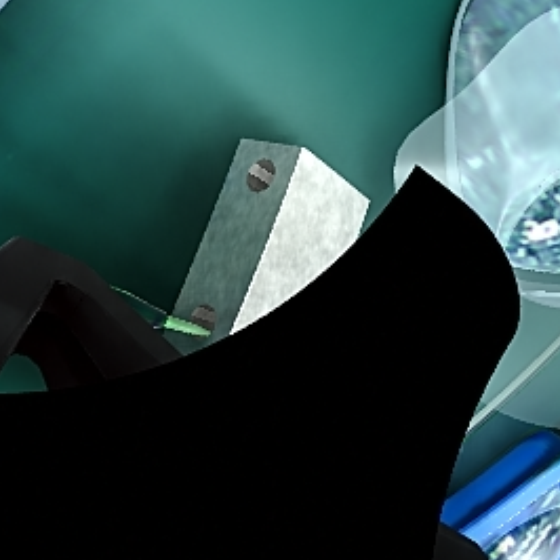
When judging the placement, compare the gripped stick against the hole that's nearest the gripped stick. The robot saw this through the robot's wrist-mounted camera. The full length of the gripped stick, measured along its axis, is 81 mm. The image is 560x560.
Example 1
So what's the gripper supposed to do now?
Tilt the gripped stick's rear end 3° towards the camera, pivoting on its leading end. Shift the gripped stick 0.18 cm up in the image and 0.48 cm away from the camera. Then slide it straight in.
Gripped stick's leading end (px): (208, 333)
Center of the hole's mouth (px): (202, 322)
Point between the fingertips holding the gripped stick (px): (39, 270)
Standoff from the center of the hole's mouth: 0.25 cm
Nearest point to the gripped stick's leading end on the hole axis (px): (194, 319)
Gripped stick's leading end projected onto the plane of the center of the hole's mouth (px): (215, 335)
